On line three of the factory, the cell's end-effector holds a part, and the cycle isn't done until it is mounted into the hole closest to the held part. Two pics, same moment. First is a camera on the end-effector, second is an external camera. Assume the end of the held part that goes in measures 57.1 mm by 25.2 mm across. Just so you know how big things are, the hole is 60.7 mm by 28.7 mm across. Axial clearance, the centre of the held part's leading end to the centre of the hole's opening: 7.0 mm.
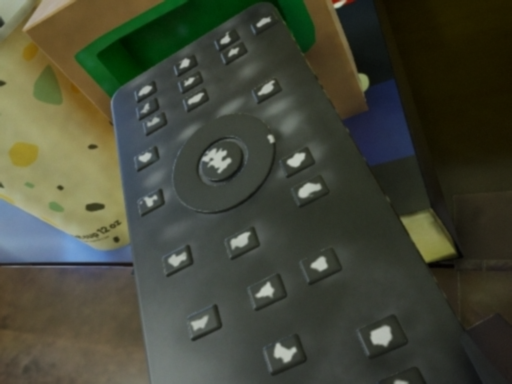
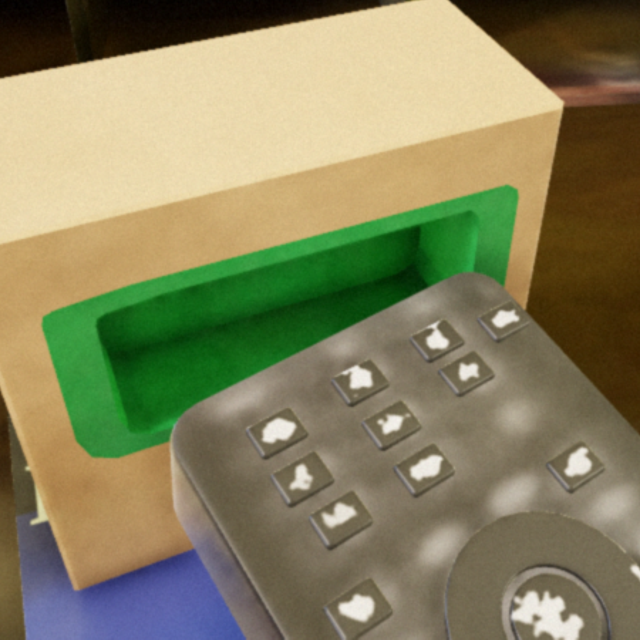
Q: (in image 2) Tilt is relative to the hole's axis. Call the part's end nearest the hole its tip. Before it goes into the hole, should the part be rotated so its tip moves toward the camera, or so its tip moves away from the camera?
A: It should be rotated so its tip moves away from the camera.

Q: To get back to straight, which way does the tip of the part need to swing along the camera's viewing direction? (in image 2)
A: Away from the camera

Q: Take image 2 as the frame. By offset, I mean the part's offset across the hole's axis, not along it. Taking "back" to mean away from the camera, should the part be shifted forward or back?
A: forward

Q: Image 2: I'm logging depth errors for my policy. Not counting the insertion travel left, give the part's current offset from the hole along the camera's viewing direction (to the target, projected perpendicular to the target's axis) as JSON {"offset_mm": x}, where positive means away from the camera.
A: {"offset_mm": 5}

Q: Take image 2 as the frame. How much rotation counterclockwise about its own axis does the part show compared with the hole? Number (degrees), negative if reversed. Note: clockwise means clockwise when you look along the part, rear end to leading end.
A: -1.3

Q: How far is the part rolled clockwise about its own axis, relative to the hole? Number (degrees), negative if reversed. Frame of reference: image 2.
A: 1.3

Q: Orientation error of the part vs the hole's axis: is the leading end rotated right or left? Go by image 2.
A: Left

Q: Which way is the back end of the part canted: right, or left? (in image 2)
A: It's canted right.

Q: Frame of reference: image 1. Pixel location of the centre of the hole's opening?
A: x=195, y=49

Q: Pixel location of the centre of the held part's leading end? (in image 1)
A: x=203, y=70

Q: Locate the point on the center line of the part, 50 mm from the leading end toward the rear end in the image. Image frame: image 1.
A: x=245, y=190

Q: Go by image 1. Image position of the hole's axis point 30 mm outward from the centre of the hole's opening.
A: x=187, y=106

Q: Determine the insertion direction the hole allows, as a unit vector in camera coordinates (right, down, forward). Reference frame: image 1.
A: [-0.01, -0.75, 0.67]

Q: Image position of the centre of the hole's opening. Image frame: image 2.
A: x=302, y=324

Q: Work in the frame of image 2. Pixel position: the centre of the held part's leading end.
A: x=324, y=373

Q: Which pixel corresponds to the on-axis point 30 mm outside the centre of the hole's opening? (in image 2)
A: x=382, y=474

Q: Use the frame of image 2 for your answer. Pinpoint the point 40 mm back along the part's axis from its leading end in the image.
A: x=489, y=597

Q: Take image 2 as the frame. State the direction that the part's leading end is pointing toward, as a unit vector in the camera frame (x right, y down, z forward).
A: [-0.56, -0.67, 0.49]

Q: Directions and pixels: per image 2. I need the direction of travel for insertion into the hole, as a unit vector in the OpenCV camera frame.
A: [-0.39, -0.59, 0.71]

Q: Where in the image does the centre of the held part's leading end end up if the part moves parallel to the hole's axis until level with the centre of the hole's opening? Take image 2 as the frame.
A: x=308, y=342

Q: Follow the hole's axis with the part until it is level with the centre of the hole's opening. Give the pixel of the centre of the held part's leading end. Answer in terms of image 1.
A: x=205, y=59

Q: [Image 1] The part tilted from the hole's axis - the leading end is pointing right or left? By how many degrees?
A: Left, 16.3°
